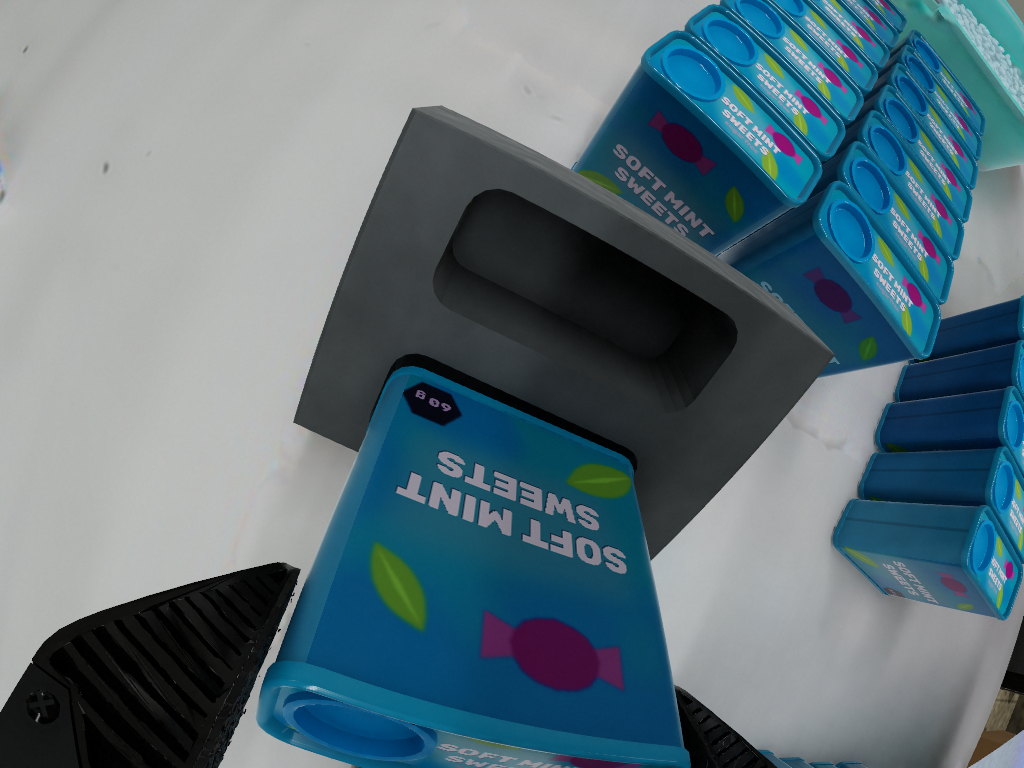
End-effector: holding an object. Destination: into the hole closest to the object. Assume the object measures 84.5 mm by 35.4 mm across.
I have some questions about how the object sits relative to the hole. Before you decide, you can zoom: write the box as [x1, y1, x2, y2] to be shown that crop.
[240, 168, 840, 768]
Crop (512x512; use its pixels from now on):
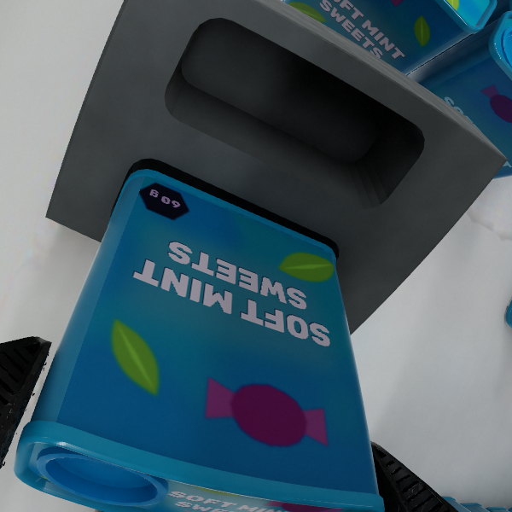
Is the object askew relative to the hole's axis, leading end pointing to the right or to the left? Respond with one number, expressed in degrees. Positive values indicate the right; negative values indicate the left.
-0.5
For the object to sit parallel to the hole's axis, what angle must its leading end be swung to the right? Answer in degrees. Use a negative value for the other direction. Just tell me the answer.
0.5
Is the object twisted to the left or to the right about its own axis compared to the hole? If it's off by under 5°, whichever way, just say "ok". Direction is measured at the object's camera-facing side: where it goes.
ok
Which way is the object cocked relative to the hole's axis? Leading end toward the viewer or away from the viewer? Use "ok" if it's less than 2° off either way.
ok
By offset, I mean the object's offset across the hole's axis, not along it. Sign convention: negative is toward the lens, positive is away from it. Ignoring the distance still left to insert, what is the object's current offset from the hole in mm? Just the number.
1.9
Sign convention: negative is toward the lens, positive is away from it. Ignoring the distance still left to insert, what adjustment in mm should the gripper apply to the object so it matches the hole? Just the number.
-1.9
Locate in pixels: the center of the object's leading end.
[223, 244]
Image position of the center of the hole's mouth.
[226, 238]
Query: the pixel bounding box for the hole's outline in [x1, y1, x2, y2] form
[104, 150, 348, 307]
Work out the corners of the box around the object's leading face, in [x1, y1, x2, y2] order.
[104, 161, 343, 310]
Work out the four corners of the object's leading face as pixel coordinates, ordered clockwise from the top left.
[134, 161], [343, 252], [295, 310], [104, 234]
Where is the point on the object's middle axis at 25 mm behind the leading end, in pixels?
[219, 291]
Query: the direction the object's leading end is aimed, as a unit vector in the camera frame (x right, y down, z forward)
[0.03, -0.50, 0.86]
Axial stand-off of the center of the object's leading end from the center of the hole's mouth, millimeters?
1.7 mm
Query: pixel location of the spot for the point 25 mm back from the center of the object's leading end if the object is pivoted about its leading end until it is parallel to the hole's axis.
[219, 291]
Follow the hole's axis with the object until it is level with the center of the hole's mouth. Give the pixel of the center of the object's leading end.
[223, 242]
